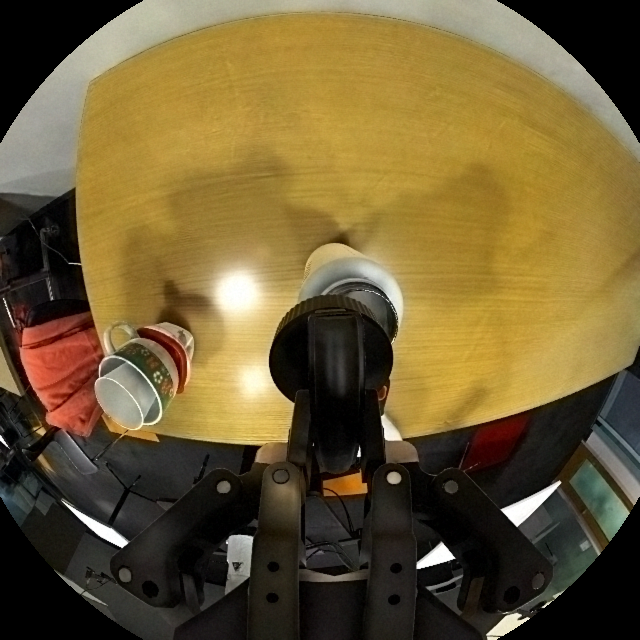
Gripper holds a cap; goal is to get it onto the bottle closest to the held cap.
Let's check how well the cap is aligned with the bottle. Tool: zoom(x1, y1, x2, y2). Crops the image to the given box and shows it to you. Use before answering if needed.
zoom(210, 230, 460, 480)
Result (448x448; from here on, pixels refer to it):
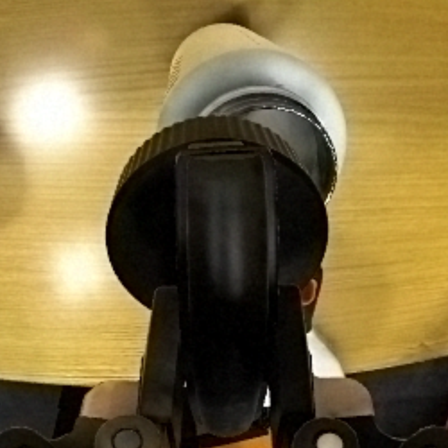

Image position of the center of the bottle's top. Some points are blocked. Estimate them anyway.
(265, 178)

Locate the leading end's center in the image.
(214, 209)

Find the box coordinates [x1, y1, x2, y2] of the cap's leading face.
[115, 114, 311, 286]

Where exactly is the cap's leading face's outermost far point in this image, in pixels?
(237, 283)

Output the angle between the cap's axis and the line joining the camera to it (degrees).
30°

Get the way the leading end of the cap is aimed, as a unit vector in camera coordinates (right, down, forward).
[-0.02, -0.40, 0.91]

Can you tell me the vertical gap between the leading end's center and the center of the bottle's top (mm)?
20.7 mm

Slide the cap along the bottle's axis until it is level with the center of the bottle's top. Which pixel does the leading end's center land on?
(211, 185)

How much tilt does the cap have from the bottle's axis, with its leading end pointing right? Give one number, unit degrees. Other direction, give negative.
1

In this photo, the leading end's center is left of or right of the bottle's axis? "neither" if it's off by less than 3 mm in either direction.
left

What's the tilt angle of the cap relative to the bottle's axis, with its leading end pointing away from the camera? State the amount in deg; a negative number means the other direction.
-3

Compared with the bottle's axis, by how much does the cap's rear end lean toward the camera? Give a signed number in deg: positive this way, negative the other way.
-3

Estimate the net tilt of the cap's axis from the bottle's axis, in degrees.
3°
